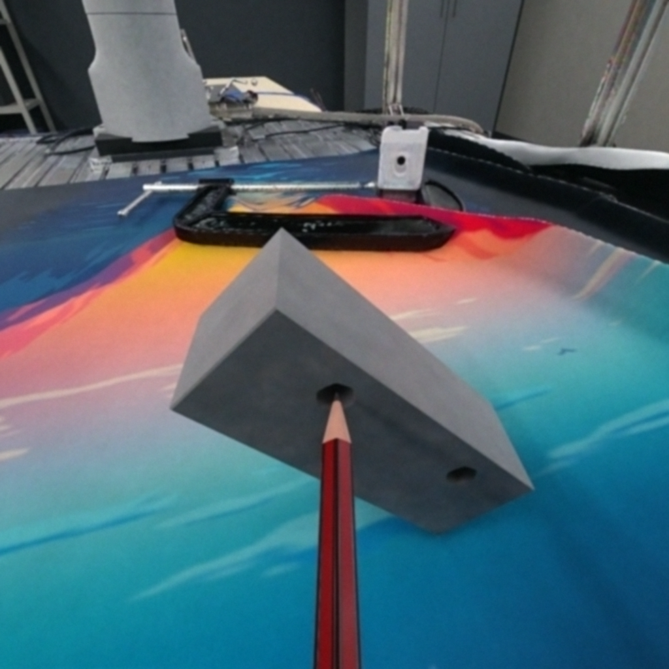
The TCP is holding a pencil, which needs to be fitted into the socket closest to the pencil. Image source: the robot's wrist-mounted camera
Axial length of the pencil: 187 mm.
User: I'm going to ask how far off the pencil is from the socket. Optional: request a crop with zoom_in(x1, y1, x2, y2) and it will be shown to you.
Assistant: zoom_in(220, 320, 410, 510)
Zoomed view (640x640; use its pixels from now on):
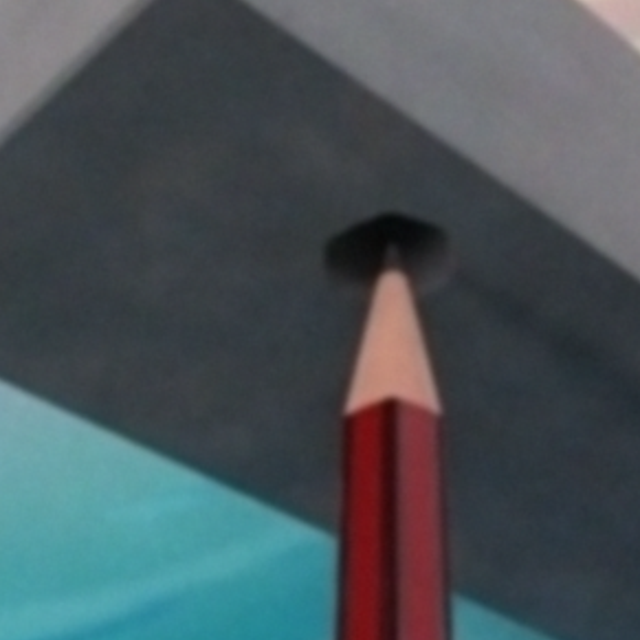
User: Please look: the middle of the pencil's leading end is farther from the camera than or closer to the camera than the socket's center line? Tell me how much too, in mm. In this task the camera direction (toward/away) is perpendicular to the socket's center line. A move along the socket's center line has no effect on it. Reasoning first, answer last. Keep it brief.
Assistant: Leading end at (392, 245), socket at (389, 261)
Gap along the axis ≈ 2.1 mm
Pushed straight in, it lands at (390, 226)
Its miss has a component of 35.4 px closer to the camera
Scale that way ≈ 8.59 px/mm
Offset = 35.4 / 8.59 = 4.1 mm
Answer: closer, 4.1 mm
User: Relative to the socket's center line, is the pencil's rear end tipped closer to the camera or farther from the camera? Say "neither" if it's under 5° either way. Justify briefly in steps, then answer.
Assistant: If it were straight, the pencil would be seen about 47° from end-on
It's seen about 40° from end-on
Its rear end leans 47 - 40 = 7° closer to the camera, so its leading end points farther from the camera
Answer: closer
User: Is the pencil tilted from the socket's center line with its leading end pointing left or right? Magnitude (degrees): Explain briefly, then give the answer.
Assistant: Leading end at (392, 245)
30 mm back along its center line: (393, 581)
If it were straight, that would be at (431, 612)
The difference has a component of 34.0 px left
At about 16.84 px/mm, that's 34.0 / 16.84 = 2.0 mm
Its rear end leans asin(2.0 / 30) = 4° that way, so its leading end points right
Answer: right, 4°
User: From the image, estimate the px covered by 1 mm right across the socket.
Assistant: 12.3
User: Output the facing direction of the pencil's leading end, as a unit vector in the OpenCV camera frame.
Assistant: [0.00, -0.53, 0.85]
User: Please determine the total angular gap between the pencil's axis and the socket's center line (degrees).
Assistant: 8°
